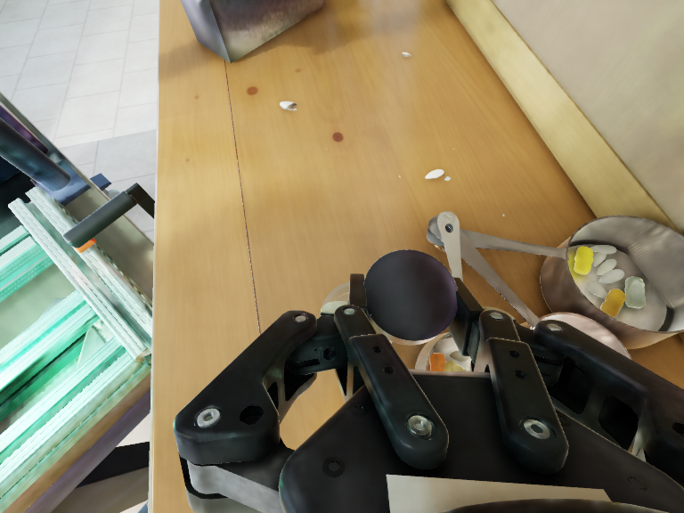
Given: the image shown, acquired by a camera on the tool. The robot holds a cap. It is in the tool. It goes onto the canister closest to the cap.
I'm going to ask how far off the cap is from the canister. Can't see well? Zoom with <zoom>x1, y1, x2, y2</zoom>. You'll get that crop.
<zoom>300, 140, 620, 460</zoom>
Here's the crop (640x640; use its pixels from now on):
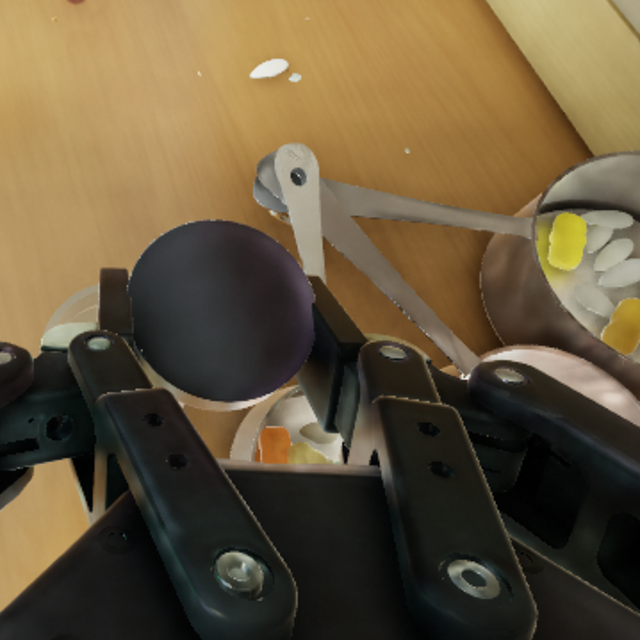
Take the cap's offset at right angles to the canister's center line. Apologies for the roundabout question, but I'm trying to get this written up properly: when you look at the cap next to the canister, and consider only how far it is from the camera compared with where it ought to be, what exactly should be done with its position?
Move it closer to the camera
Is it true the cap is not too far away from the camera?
No
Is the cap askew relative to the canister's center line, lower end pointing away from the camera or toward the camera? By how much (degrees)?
Away, 1°
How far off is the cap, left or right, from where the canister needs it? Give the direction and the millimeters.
21 mm right
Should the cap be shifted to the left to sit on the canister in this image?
Yes
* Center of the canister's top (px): (115, 353)
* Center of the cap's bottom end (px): (212, 319)
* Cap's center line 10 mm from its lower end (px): (219, 307)
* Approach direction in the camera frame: [0.03, 0.44, 0.90]
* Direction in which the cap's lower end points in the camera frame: [0.01, 0.42, 0.91]
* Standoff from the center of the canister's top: 7 mm
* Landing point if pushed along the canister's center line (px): (208, 328)
